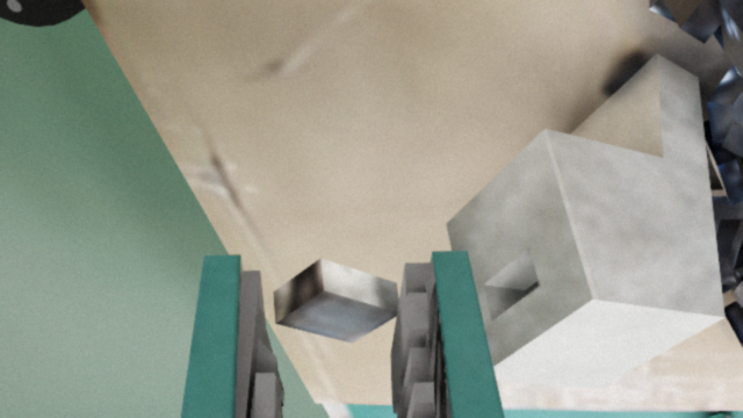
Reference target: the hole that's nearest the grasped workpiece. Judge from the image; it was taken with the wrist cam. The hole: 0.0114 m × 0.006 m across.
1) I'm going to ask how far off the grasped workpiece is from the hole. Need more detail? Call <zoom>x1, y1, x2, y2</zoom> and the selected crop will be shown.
<zoom>270, 48, 640, 418</zoom>
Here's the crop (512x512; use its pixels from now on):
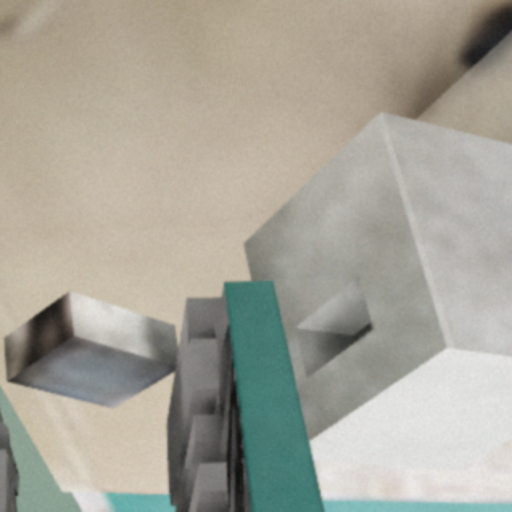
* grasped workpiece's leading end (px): [143, 367]
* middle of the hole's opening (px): [332, 328]
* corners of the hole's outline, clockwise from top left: [295, 327], [359, 275], [373, 328], [306, 378]
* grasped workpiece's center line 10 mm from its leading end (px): [63, 344]
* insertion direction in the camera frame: [0.88, 0.15, 0.46]
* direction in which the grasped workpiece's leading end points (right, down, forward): [0.74, 0.29, 0.60]
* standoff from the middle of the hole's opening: 18.9 mm
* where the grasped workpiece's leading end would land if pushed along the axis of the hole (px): [300, 384]
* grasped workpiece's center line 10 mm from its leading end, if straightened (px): [50, 357]
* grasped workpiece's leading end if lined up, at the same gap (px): [173, 306]

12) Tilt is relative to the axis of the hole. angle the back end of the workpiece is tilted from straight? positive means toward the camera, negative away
+11°

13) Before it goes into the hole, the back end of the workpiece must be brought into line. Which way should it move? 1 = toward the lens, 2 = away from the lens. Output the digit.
2

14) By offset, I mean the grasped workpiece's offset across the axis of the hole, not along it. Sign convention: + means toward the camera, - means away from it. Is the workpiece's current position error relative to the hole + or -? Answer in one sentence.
The error is -.

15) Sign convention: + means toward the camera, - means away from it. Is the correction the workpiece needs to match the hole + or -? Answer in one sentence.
The correction is +.
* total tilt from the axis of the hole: 14°
